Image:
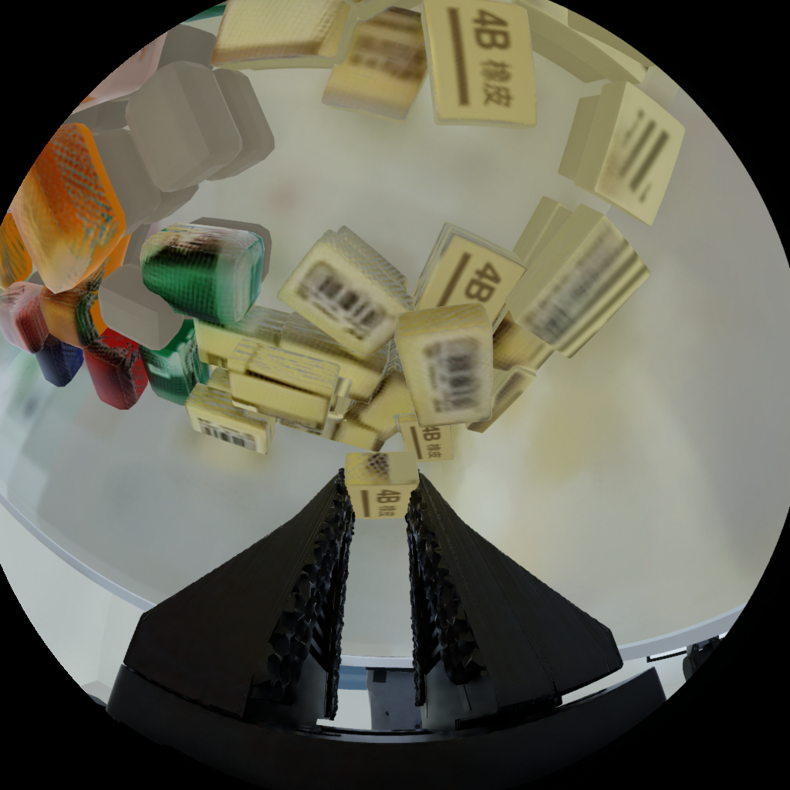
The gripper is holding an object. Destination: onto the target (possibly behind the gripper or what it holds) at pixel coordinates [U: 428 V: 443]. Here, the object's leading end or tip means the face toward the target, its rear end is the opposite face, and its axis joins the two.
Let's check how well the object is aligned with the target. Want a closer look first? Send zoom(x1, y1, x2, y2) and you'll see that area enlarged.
zoom(270, 290, 550, 570)
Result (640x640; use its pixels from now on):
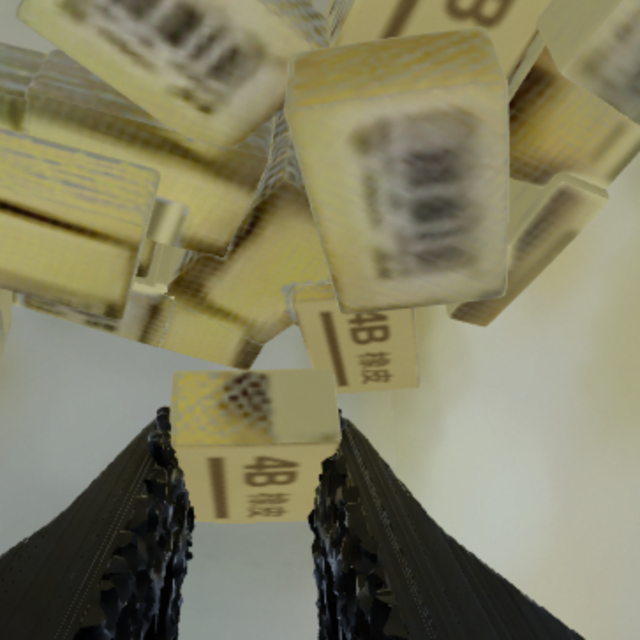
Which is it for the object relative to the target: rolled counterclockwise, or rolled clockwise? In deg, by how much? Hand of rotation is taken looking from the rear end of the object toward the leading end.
Clockwise, 14 degrees
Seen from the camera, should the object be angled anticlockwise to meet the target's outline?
Yes
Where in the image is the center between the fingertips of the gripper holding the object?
(254, 444)
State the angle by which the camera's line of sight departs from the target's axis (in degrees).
55 degrees
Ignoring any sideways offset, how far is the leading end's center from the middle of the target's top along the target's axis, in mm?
13.9 mm
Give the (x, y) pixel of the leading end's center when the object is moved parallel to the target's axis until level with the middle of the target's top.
(259, 345)
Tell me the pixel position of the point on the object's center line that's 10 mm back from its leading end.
(254, 483)
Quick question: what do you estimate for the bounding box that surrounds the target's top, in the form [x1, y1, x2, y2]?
[288, 289, 421, 397]
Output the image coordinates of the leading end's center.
(252, 421)
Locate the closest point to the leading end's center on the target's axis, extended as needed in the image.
(362, 426)
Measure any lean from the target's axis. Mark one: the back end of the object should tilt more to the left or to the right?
left
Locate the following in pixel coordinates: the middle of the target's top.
(361, 350)
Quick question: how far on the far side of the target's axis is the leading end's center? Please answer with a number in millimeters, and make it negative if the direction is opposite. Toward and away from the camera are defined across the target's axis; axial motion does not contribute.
-0.3
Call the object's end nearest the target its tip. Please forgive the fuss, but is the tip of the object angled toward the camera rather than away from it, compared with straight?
Yes
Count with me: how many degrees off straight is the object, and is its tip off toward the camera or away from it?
2 degrees, toward the camera.
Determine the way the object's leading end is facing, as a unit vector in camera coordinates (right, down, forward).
[-0.06, -0.75, 0.66]
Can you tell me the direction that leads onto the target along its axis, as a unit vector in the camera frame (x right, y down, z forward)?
[0.05, -0.72, 0.69]
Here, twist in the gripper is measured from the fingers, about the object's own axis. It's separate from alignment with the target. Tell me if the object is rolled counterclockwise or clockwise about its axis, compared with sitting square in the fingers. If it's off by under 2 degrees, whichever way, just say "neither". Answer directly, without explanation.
neither
